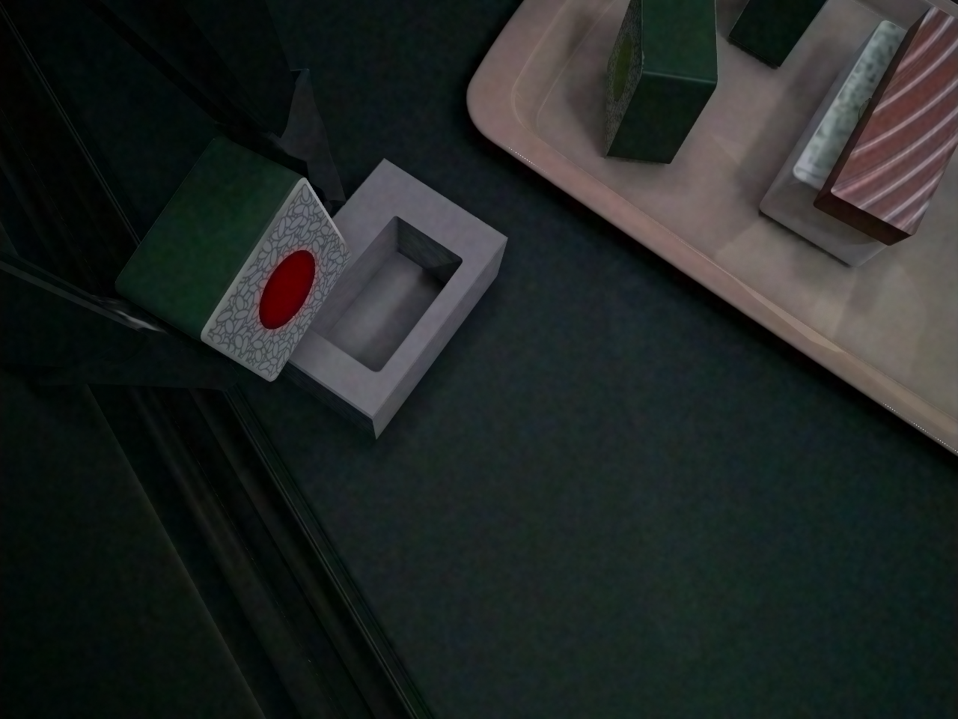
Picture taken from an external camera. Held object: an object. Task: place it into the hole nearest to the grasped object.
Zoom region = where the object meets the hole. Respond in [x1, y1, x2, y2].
[0, 40, 540, 580]
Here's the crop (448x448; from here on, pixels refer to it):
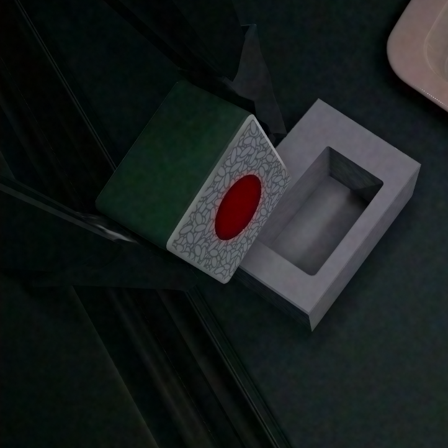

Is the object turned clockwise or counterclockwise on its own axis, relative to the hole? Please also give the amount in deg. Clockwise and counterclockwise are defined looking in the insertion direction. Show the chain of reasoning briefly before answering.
Across its leading end, its midline runs from (199, 269) to (266, 164)
Matched to the hole, that would run from (195, 267) to (270, 166)
So it's rolled about 4° counterclockwise
Answer: 4° counterclockwise

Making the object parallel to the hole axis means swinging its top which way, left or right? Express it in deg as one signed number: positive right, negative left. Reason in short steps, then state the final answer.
Leading end at (233, 216)
30 mm back along its center line: (185, 174)
If it were straight, that would be at (212, 167)
The difference has a component of 28.8 px left
At about 4.29 px/mm, that's 28.8 / 4.29 = 6.7 mm
Its top leans asin(6.7 / 30) = 13° that way, so its leading end points right
Answer: 13

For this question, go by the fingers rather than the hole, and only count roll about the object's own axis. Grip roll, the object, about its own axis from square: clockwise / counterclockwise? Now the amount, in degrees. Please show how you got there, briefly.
Across its leading end, its midline runs from (199, 269) to (266, 164)
Square in the fingers, that would run from (196, 268) to (268, 165)
So it's rolled about 3° counterclockwise
Answer: 3° counterclockwise
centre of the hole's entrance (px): (320, 208)
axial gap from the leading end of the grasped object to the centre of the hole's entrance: 5.7 mm
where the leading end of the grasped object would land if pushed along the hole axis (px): (236, 223)
